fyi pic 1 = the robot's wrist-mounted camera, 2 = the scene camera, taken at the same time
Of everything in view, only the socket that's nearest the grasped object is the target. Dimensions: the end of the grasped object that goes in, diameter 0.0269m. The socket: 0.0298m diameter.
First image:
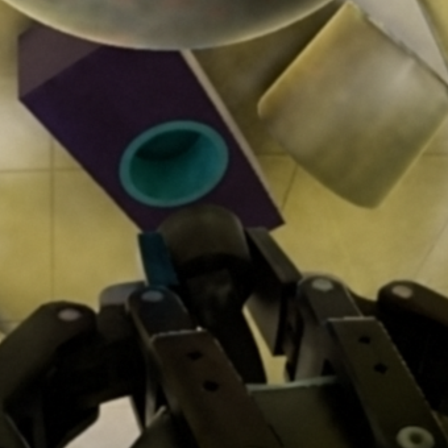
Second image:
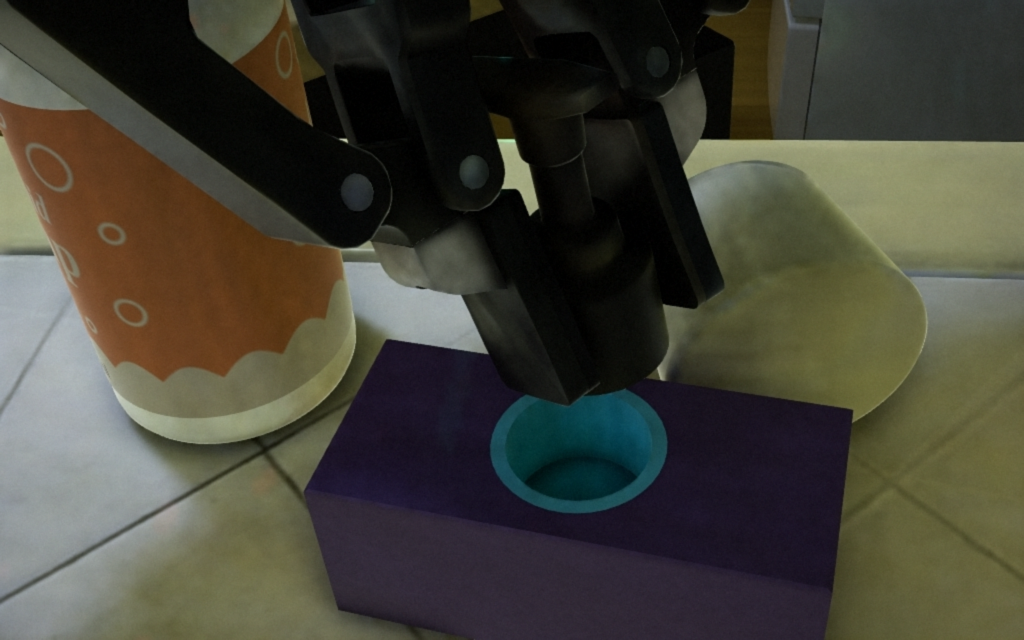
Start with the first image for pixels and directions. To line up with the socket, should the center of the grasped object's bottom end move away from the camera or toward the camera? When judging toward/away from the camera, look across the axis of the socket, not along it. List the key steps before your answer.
The first image: leading end at [197, 238], socket at [174, 166]
The second image: leading end at [597, 348], socket at [578, 443]
Let g be the gap along the axis, d the offset away from the first image's camera, and s the offset to the right in the first image
s ≈ 0.3 mm
In the first image it looks 22.5 mm out along the axis: 0.67 g + 0.74 d = 22.5
In the second image it looks 17.2 mm out along the axis: 0.67 g - 0.38 d + 0.63 s = 17.2
Solving: g = 28.2 mm, d = 4.9 mm
So: toward
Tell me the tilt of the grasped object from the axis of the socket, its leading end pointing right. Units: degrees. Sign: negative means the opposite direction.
1
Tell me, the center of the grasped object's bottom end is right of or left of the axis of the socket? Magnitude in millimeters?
0.3 mm right
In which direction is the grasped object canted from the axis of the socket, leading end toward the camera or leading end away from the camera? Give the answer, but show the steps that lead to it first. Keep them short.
If it were straight, the grasped object would be seen about 49° from end-on
It's seen about 42° from end-on
Its rear end leans 49 - 42 = 7° toward the camera, so its leading end points away from the camera
So: away
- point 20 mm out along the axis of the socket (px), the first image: [187, 209]
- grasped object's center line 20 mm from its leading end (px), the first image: [210, 286]
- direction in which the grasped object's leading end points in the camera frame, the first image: [-0.03, -0.65, 0.76]
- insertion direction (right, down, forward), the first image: [-0.09, -0.72, 0.68]
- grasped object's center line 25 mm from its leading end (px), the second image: [576, 238]
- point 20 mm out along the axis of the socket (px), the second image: [574, 371]
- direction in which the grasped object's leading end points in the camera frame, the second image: [0.18, 0.77, 0.61]
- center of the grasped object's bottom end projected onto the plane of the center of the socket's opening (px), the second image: [600, 450]
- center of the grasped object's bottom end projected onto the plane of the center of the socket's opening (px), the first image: [178, 176]
